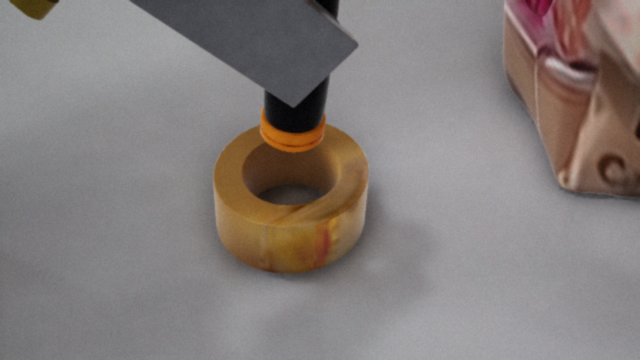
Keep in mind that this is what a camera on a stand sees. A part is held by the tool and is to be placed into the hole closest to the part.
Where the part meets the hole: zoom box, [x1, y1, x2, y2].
[210, 90, 390, 270]
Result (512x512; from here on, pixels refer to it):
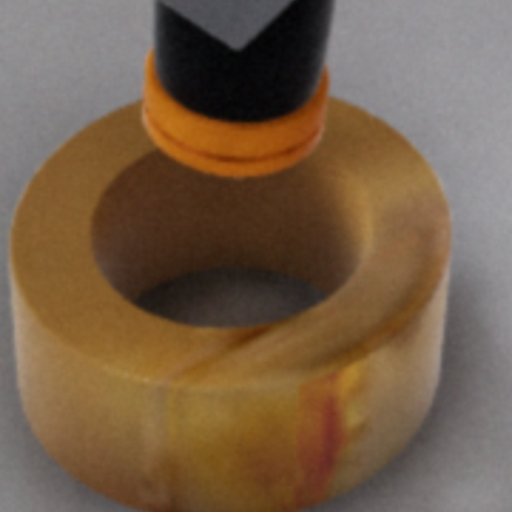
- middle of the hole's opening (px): (230,226)
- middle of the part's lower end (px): (232,118)
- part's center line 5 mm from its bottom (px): (236,78)
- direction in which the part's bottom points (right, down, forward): [-0.10, 0.71, 0.70]
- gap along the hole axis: 14.1 mm
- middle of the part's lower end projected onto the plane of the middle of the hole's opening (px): (233,221)
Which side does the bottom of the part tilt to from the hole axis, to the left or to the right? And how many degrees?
left, 4.5°
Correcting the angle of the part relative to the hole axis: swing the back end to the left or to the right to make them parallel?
left
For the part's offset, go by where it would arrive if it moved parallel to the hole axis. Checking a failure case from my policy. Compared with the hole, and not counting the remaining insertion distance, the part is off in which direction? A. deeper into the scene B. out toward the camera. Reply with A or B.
A
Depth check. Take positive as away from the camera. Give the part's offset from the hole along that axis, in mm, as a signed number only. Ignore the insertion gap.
+0.8
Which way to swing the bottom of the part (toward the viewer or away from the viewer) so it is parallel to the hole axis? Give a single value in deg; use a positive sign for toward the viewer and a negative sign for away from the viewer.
-1.2
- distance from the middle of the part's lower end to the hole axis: 0.8 mm
